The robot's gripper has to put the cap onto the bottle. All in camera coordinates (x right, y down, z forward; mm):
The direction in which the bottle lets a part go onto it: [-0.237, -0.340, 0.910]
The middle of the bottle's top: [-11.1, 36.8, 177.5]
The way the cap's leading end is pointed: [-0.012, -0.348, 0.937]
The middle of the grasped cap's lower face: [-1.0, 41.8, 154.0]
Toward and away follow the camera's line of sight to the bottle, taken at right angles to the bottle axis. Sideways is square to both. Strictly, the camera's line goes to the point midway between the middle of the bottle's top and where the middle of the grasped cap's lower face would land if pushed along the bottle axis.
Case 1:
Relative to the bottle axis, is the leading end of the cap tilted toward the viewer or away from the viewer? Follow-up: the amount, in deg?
Away, 4 deg

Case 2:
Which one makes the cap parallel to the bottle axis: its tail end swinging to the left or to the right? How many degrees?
Right, 12 deg

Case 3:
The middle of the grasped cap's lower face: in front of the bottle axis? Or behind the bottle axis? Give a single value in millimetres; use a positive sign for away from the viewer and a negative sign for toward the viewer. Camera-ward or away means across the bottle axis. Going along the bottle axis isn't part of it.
-2.2

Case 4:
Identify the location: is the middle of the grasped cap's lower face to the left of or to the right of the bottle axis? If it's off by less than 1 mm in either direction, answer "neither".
Right
